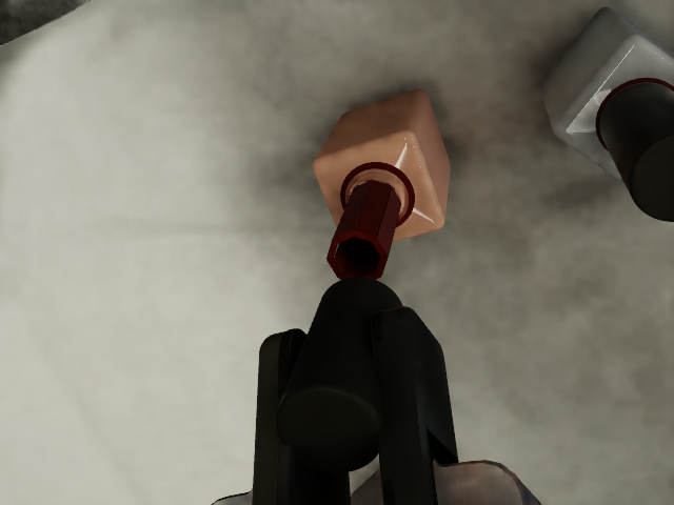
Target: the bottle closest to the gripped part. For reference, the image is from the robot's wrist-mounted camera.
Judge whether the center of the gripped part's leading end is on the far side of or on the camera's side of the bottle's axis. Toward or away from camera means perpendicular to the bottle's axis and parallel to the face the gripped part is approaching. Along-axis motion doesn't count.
far side
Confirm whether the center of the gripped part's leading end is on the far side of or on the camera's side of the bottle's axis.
far side
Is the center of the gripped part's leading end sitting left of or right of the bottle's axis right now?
right
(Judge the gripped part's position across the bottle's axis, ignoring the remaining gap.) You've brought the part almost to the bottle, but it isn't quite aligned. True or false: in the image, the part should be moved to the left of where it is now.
True
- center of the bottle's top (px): (357, 258)
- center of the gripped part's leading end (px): (361, 314)
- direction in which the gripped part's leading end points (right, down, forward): [0.18, -0.44, 0.88]
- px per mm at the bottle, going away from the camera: 4.3
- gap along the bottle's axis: 10.5 mm
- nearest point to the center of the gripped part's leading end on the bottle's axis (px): (348, 283)
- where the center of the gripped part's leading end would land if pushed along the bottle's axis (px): (369, 287)
